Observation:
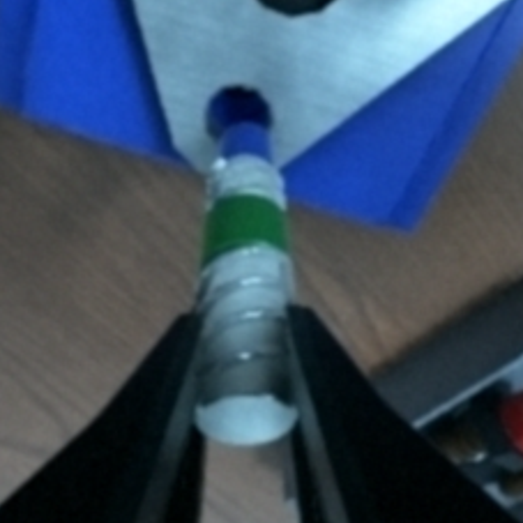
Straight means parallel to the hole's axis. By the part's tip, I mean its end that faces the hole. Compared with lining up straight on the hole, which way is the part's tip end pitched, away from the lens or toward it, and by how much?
Toward the lens, 9°

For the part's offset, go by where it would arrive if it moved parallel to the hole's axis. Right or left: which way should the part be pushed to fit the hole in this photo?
It should be pushed to the left.

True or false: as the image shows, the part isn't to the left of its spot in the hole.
True

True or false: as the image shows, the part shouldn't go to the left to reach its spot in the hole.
False

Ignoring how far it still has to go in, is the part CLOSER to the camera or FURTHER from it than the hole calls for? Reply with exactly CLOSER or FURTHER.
FURTHER

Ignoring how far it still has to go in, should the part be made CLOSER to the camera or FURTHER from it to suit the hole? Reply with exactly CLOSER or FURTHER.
CLOSER

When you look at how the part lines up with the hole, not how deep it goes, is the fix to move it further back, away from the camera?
No
